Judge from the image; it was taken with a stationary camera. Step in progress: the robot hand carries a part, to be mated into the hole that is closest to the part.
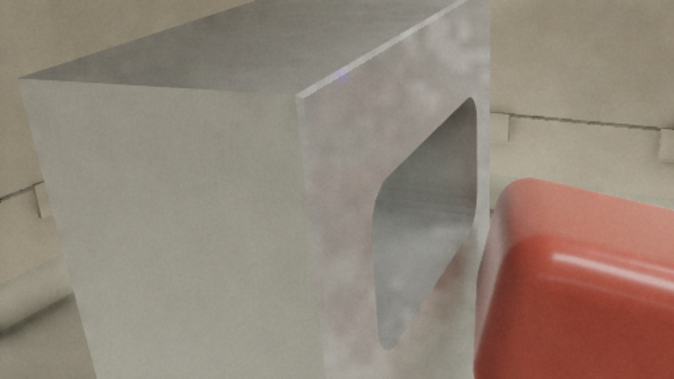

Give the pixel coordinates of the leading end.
(486, 270)

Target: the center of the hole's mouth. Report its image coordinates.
(434, 210)

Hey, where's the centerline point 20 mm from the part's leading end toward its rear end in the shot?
(580, 293)

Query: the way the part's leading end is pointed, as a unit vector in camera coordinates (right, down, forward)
[-0.96, -0.23, 0.15]

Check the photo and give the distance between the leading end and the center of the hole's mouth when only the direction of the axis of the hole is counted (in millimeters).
12.1

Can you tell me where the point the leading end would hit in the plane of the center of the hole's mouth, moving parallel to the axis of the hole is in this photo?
(433, 261)

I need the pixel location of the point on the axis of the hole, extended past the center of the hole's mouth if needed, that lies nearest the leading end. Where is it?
(489, 217)

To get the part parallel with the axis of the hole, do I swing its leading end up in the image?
no

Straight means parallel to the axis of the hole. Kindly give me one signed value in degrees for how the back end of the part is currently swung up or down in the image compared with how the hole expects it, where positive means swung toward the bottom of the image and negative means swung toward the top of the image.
+6°

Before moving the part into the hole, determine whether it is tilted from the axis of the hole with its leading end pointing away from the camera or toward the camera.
toward

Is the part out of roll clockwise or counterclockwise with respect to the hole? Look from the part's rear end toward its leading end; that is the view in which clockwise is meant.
clockwise

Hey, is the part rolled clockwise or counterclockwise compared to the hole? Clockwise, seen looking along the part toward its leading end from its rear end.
clockwise

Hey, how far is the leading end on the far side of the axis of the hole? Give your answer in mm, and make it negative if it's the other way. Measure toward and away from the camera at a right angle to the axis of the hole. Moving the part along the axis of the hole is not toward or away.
3.8

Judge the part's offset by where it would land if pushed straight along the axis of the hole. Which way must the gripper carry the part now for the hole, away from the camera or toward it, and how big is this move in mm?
Toward the camera, 3.8 mm.

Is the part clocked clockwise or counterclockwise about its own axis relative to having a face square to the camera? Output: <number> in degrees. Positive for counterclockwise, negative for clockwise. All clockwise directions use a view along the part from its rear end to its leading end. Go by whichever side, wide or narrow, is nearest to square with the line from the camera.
18

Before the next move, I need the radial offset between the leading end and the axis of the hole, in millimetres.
11.8
